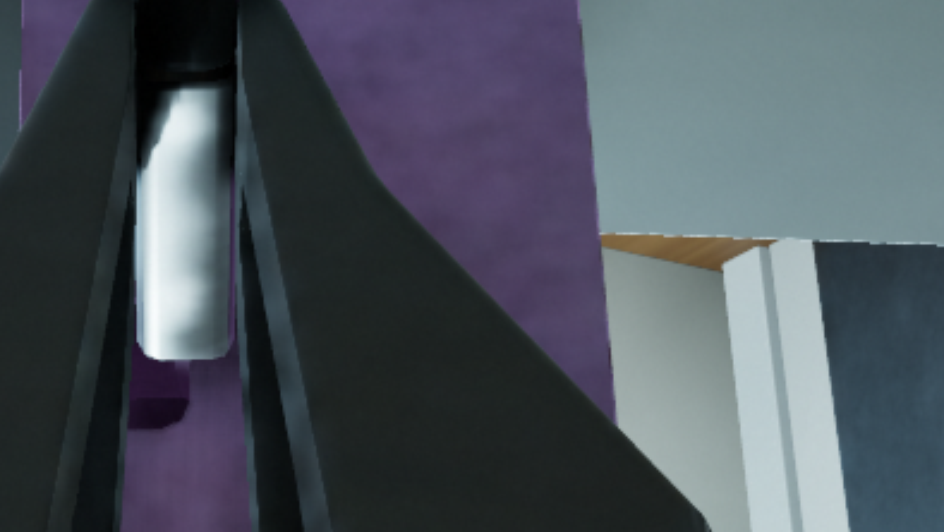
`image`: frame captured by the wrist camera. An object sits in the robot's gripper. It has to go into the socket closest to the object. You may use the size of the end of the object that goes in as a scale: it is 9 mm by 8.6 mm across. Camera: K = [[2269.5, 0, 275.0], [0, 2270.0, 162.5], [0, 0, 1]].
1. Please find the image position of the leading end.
(184, 328)

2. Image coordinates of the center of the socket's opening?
(126, 367)

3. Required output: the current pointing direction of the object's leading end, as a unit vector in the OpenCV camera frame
[-0.03, 0.76, 0.65]

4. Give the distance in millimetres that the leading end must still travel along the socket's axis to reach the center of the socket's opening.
8.4 mm

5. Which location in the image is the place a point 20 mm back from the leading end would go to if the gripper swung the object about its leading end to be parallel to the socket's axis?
(166, 242)

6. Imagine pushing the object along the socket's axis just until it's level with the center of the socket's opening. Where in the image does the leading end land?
(191, 360)

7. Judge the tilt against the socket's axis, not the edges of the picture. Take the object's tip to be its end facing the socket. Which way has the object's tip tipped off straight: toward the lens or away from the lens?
Toward the lens, by 23°.

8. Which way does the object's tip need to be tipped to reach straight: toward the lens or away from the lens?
Away from the lens, by 23°.

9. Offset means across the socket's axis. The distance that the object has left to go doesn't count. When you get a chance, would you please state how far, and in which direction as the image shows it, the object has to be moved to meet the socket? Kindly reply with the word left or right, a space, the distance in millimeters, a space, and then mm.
left 6.0 mm
